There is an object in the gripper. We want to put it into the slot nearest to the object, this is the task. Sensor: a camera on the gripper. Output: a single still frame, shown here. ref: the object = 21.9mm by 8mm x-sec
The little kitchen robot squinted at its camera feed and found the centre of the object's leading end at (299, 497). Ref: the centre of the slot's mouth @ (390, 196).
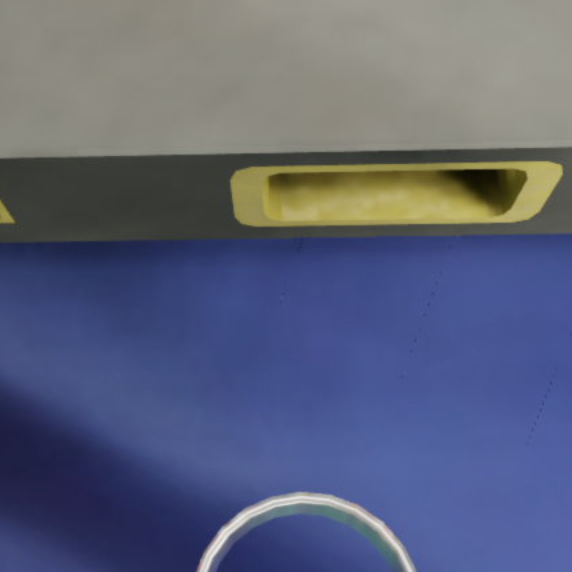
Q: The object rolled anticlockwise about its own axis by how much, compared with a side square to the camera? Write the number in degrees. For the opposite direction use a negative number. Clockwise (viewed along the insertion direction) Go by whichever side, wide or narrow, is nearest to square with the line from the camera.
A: -2
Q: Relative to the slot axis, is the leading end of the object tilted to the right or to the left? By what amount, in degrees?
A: 1 degree left
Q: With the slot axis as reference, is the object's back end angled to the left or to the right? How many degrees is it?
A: 1 degree right
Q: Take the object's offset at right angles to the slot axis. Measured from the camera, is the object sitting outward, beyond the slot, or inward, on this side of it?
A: Inward
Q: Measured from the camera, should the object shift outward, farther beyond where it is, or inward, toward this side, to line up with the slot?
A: Outward
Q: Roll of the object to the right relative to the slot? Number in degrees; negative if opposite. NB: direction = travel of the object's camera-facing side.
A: 0
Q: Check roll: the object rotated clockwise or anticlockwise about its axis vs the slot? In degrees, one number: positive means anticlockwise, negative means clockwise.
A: 0
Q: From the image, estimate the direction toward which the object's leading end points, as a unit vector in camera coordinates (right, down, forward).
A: [-0.02, -0.90, 0.44]
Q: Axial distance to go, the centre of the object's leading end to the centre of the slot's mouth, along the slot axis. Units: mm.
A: 30 mm
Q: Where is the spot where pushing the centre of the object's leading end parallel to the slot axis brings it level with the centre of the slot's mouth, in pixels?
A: (291, 186)
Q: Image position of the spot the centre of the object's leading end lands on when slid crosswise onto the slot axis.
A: (413, 500)
